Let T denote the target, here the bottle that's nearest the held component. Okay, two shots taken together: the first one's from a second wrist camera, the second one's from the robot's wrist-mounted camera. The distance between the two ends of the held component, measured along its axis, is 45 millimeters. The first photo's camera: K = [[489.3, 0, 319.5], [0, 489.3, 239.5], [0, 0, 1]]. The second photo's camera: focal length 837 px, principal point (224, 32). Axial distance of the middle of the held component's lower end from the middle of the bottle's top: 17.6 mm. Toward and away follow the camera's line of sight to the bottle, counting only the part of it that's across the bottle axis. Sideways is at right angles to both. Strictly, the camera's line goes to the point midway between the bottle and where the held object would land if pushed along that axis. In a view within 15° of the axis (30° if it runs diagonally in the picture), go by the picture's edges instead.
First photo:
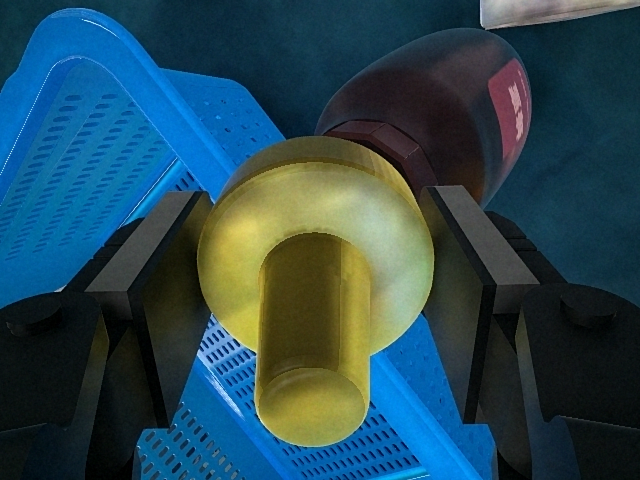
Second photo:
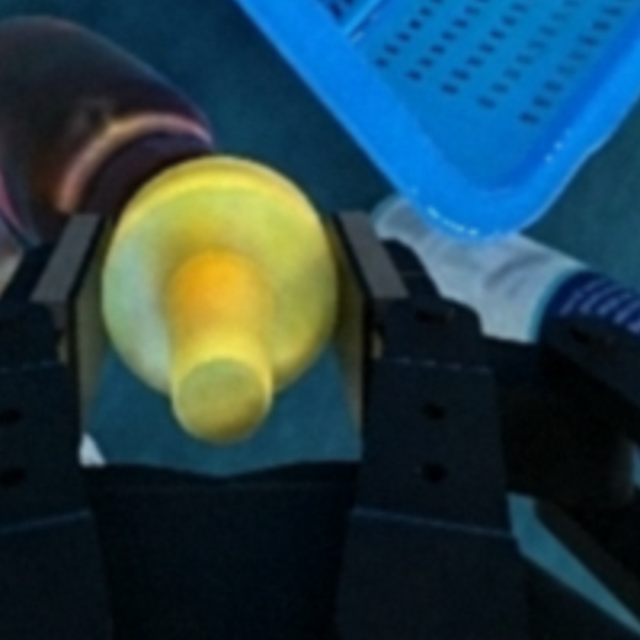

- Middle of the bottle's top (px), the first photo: (350, 206)
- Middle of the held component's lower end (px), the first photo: (316, 237)
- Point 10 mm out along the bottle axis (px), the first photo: (331, 223)
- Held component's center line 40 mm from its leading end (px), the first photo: (312, 381)
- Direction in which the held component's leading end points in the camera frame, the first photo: [0.01, -0.44, 0.90]
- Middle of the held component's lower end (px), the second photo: (219, 262)
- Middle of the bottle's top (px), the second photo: (183, 229)
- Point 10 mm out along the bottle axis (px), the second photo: (203, 247)
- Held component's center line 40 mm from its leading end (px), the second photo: (221, 382)
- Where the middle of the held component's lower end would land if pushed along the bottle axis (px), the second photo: (181, 230)
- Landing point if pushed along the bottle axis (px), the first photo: (351, 206)
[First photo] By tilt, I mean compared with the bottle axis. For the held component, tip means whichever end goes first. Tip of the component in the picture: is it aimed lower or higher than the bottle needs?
higher
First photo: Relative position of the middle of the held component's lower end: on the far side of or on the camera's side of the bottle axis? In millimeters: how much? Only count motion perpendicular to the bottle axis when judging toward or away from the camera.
Camera's side, 0.3 mm
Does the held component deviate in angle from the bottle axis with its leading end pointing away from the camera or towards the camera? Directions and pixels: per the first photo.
Away
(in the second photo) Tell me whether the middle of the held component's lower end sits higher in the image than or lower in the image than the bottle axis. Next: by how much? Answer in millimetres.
Lower, 0.3 mm
